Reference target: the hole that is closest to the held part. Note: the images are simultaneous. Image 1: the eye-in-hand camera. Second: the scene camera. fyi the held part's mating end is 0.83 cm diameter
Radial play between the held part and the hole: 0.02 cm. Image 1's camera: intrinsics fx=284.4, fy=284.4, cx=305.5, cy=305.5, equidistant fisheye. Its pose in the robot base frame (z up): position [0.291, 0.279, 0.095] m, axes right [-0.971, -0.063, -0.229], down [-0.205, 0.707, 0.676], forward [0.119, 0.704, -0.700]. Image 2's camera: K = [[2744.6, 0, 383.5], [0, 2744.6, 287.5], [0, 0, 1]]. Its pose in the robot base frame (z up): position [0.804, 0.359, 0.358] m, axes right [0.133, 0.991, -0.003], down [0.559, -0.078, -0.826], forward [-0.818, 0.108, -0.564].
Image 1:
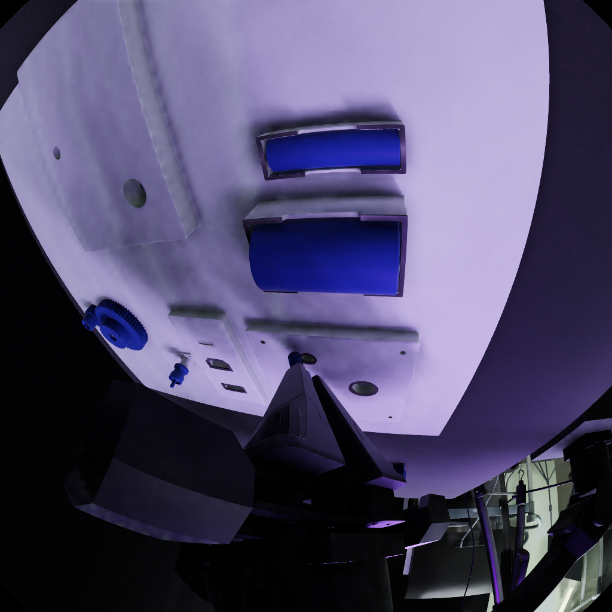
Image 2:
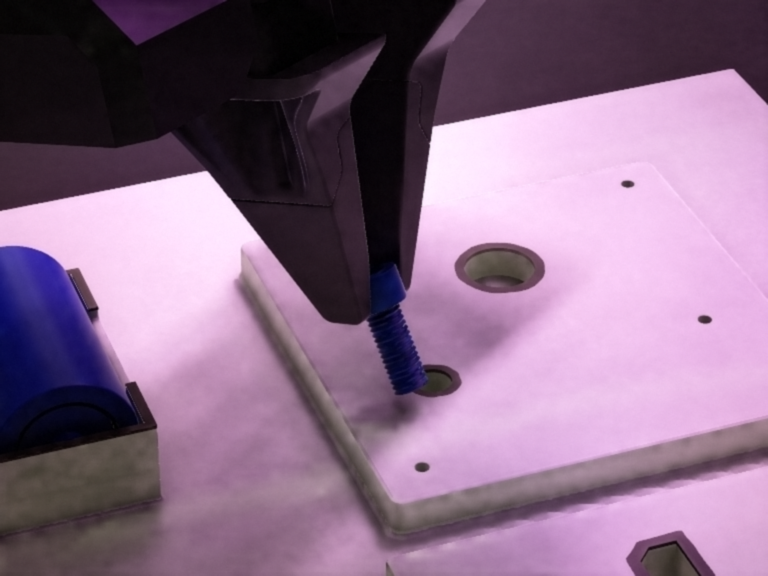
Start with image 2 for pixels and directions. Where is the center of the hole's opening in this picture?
(432,380)

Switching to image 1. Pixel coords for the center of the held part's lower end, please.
(294,356)

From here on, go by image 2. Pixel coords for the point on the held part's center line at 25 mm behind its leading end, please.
(372,286)

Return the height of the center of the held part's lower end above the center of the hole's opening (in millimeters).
5 mm

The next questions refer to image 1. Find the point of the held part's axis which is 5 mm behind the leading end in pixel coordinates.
(295,361)

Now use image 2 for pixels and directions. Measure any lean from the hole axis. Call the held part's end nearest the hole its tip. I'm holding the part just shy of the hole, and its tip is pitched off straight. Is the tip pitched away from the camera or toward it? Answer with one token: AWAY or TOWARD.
TOWARD

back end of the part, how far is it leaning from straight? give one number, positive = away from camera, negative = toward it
+21°

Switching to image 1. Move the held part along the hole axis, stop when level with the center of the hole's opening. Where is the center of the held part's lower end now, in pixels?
(295,351)

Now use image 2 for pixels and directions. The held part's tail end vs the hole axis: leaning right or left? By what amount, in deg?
left, 21°

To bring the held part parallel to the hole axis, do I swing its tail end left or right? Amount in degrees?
right, 21°

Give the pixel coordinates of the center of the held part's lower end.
(411,387)

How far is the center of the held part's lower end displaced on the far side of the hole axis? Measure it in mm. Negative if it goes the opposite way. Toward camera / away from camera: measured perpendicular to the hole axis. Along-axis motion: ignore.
-9

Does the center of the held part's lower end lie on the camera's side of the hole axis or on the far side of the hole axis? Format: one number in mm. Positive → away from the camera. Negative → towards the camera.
-9

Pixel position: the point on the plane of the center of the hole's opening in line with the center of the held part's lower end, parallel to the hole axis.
(411,404)

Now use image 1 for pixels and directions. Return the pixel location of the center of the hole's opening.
(307,359)

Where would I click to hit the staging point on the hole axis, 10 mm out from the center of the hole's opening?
(304,371)

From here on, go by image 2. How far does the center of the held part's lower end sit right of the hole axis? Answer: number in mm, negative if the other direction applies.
-5

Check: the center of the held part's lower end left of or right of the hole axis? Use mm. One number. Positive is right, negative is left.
-5
